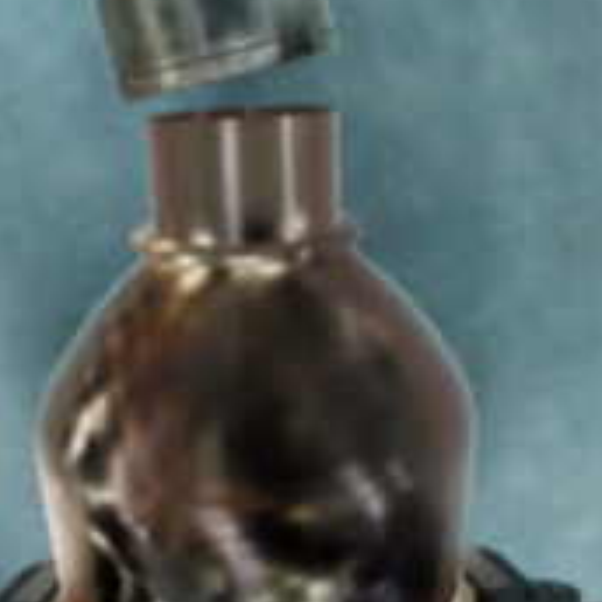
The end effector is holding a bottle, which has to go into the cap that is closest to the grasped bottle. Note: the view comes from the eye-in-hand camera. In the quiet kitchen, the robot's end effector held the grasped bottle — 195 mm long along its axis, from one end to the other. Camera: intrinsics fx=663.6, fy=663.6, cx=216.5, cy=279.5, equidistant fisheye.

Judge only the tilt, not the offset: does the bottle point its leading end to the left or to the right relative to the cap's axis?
Right
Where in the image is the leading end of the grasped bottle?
[240, 112]
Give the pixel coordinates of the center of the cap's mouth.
[229, 76]
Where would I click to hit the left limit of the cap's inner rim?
[130, 103]
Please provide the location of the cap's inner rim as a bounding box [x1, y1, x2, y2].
[129, 52, 329, 103]
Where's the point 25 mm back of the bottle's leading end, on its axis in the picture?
[249, 294]
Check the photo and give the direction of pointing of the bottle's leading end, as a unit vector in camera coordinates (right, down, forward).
[-0.06, -0.95, -0.30]
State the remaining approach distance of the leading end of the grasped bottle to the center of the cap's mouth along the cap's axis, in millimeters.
5 mm
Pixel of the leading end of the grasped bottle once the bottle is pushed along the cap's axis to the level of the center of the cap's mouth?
[231, 76]
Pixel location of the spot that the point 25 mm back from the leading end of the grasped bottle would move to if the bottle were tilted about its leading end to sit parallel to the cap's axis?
[285, 288]
